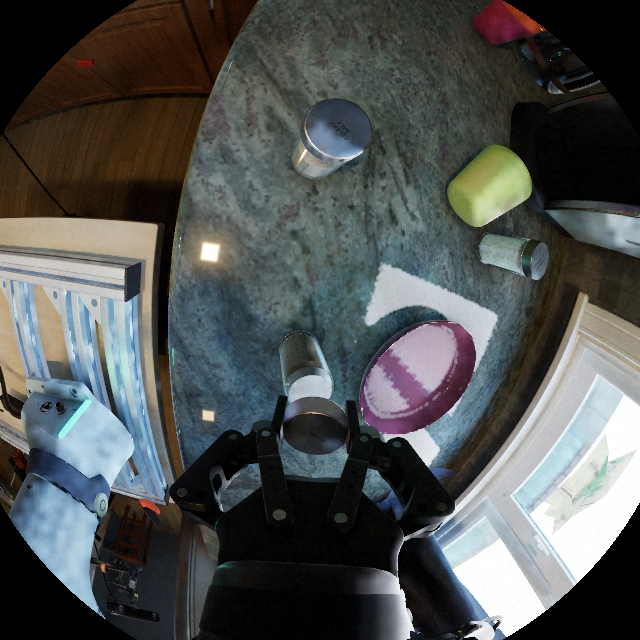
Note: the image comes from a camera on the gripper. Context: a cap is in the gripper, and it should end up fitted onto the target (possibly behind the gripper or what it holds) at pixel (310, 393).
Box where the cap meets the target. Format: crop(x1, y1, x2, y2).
crop(240, 340, 370, 470)
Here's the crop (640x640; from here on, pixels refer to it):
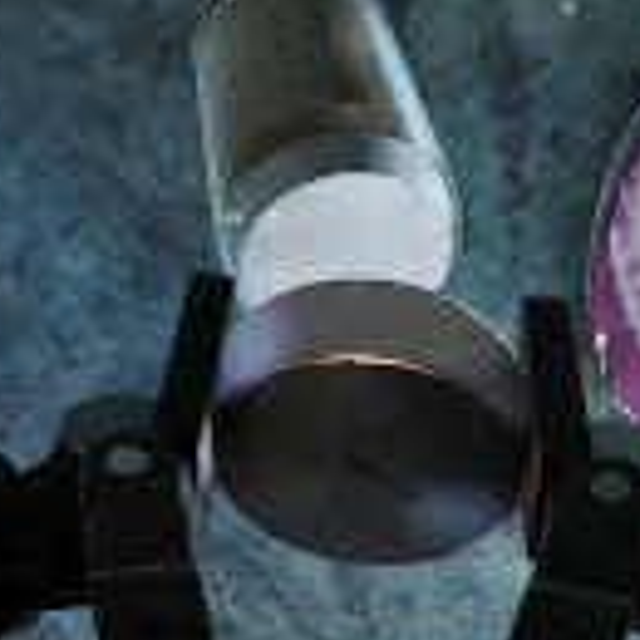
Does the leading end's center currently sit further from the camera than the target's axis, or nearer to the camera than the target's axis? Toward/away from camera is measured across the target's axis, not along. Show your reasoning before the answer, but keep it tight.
Leading end at (371, 395), target at (347, 265)
Gap along the axis ≈ 37.9 mm
Pushed straight on, it lands at (330, 239)
Its miss has a component of 29.6 px nearer to the camera
Scale that way ≈ 4.56 px/mm
Offset = 29.6 / 4.56 = 6.5 mm
Final answer: nearer
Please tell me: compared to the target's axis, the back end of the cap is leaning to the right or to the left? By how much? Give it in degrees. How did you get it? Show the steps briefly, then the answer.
Leading end at (371, 395)
10 mm back along its center line: (365, 444)
If it were straight, that would be at (384, 444)
The difference has a component of 18.7 px to the left
At about 7.3 px/mm, that's 18.7 / 7.3 = 2.6 mm
Its back end leans asin(2.6 / 10) = 15° that way, so its leading end points to the right
Final answer: 15° left
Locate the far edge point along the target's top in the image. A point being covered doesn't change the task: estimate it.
(369, 347)
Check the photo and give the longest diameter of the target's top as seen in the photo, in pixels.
234
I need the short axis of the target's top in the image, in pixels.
179
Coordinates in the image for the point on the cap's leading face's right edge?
(527, 380)
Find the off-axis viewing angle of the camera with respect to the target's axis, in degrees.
40
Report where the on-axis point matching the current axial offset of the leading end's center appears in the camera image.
(391, 421)
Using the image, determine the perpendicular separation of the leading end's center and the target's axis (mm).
6.7
